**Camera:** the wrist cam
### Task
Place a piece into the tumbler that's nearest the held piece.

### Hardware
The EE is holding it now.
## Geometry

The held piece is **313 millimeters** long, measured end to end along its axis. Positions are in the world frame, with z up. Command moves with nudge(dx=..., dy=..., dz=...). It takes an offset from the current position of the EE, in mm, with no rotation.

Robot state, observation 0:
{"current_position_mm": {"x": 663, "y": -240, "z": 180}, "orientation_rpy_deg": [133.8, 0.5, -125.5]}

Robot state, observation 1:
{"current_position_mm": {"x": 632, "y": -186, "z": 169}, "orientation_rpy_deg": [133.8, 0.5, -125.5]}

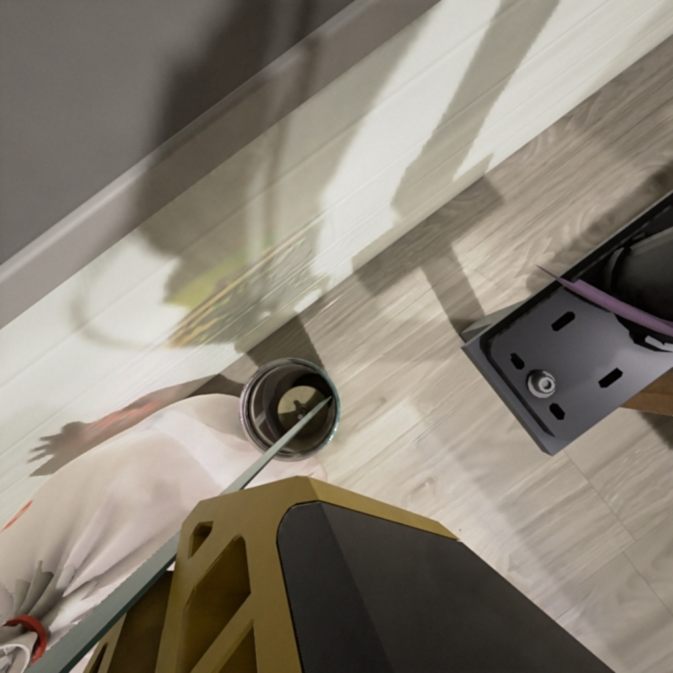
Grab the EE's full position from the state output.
{"x": 632, "y": -186, "z": 169}

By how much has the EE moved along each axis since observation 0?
{"x": -31, "y": 54, "z": -11}
